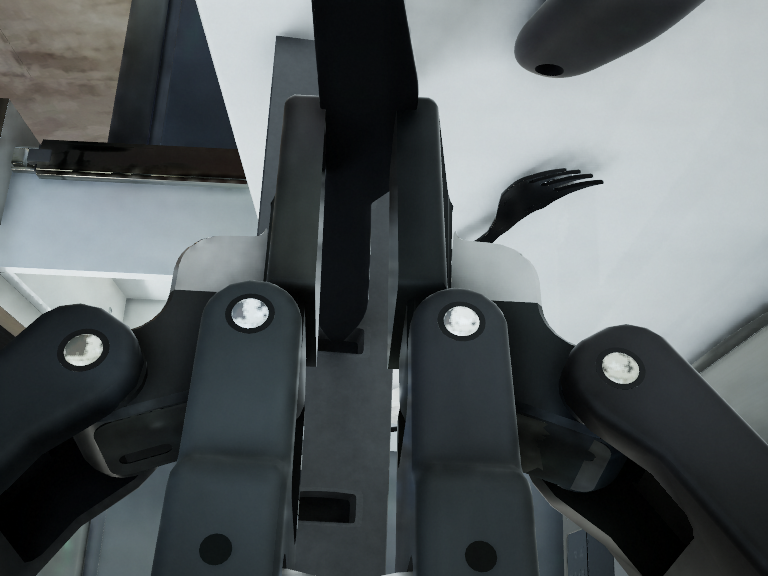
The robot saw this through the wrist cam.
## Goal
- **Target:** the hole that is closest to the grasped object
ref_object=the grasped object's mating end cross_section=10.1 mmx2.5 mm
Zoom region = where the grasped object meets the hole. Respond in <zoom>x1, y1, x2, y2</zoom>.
<zoom>270, 250, 390, 370</zoom>
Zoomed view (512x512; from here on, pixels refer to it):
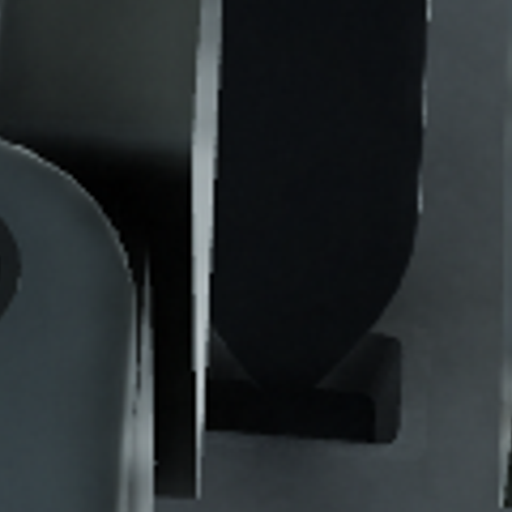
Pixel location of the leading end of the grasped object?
(285,376)
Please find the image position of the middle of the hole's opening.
(285,379)
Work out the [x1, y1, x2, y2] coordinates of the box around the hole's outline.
[164, 312, 404, 445]
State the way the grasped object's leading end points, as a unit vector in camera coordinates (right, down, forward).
[-0.07, 0.34, 0.94]
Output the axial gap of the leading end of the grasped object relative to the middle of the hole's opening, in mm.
1.7 mm
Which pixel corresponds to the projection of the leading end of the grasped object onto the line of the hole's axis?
(288,372)
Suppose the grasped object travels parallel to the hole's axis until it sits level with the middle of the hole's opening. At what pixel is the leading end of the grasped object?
(282,383)
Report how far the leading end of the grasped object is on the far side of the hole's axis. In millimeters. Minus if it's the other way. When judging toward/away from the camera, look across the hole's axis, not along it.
-0.3
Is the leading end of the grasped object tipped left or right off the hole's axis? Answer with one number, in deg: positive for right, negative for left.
5.1
